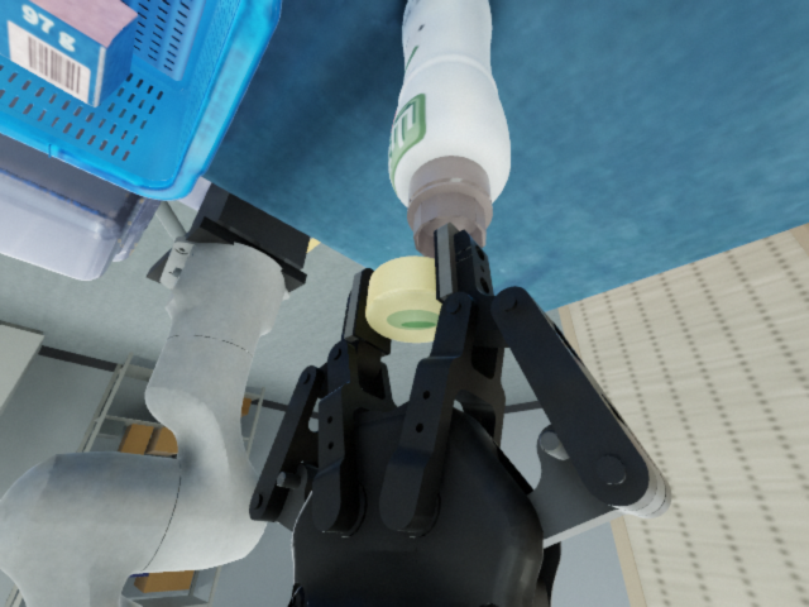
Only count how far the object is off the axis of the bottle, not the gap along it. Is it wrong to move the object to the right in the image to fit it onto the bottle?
No
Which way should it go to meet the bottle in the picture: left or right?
Right
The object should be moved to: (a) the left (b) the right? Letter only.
b
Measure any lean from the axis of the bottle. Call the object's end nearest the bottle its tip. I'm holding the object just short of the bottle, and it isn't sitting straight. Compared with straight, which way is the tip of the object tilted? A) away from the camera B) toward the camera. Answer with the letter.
A
